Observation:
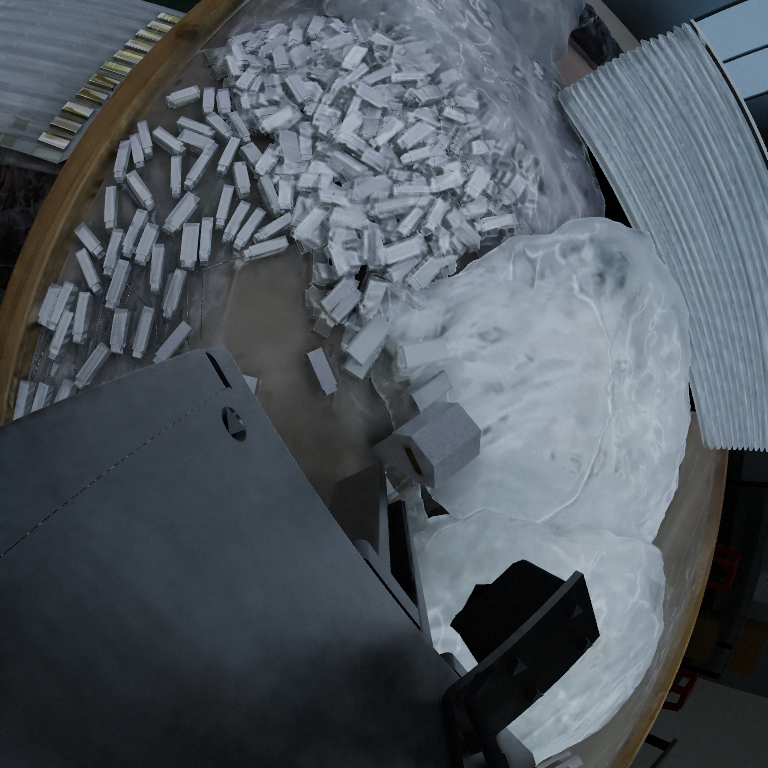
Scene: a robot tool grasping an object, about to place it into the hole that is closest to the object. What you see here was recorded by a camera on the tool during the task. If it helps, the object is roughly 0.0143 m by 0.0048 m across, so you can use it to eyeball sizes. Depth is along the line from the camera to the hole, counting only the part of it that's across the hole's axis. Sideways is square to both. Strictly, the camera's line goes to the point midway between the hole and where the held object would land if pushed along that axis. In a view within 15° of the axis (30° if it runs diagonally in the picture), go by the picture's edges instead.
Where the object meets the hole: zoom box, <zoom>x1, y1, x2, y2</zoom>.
<zoom>350, 410, 450, 510</zoom>
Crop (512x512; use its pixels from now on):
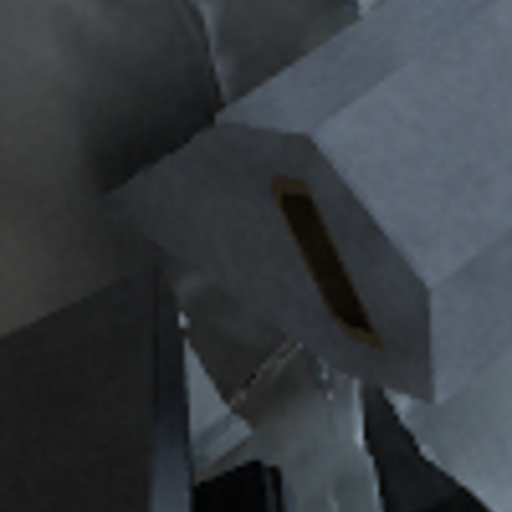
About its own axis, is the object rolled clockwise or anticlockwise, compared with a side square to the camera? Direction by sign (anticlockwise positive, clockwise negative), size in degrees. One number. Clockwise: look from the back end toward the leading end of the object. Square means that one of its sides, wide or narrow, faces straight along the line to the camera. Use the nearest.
-26
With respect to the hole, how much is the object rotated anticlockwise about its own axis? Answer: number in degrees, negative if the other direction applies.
1
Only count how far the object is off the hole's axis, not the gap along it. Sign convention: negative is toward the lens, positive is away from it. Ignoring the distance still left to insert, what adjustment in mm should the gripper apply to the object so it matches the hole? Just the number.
7.6
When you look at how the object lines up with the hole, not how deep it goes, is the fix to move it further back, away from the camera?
Yes
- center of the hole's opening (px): (323, 261)
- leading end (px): (205, 367)
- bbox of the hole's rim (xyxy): [281, 192, 372, 333]
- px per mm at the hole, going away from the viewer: 3.9
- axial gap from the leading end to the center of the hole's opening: 18.8 mm
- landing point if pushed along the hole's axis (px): (359, 257)
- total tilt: 5°
